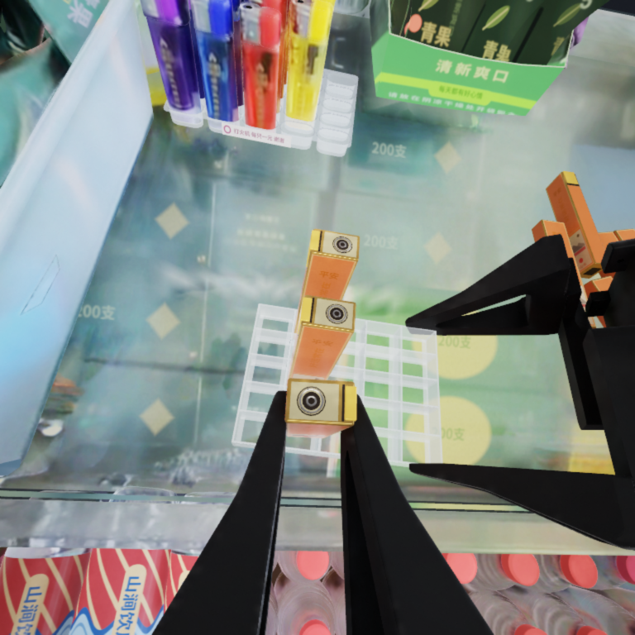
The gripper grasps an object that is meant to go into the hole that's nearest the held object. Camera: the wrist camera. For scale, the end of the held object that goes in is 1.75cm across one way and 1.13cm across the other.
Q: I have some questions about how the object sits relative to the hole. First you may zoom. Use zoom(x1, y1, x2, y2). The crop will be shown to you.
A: zoom(250, 350, 370, 470)
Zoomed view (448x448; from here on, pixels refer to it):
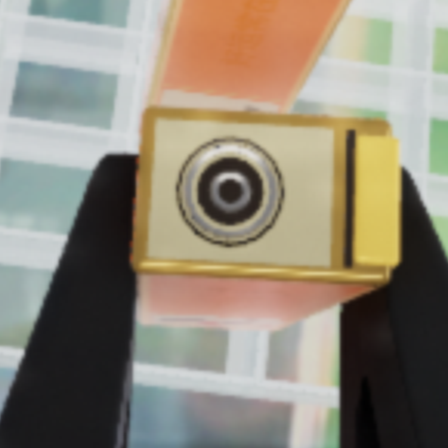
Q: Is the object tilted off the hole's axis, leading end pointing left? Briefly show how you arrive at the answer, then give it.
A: Leading end at (211, 280)
50 mm back along its center line: (236, 239)
If it were straight, that would be at (272, 187)
The difference has a component of 35.5 px left
At about 11.08 px/mm, that's 35.5 / 11.08 = 3.2 mm
Its upper end leans asin(3.2 / 50) = 4° that way, so its leading end points right
So: no
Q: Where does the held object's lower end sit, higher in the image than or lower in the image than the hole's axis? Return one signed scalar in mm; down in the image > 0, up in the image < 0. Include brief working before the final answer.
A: Leading end at (211, 280), hole at (185, 312)
Gap along the axis ≈ 1.5 mm
Pushed straight in, it lands at (209, 282)
Its miss has a component of 30.8 px up in the image
Scale that way ≈ 8.4 px/mm
Offset = 30.8 / 8.4 = 3.7 mm
So: -3.7
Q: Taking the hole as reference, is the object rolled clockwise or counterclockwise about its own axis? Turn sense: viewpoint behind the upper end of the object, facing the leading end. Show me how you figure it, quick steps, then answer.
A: Across its leading end, its midline runs from (139, 276) to (281, 283)
Matched to the hole, that would run from (140, 271) to (281, 288)
So it's rolled about 4° counterclockwise
So: counterclockwise
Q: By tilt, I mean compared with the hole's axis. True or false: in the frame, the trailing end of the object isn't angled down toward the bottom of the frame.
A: False
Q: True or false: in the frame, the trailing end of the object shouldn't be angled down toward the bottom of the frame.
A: True
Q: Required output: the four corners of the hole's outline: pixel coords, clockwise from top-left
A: (118, 248), (265, 267), (254, 377), (102, 359)
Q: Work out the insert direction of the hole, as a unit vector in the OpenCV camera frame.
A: [-0.14, 0.43, 0.89]
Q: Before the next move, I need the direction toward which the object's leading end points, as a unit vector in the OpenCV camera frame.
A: [-0.07, 0.35, 0.94]
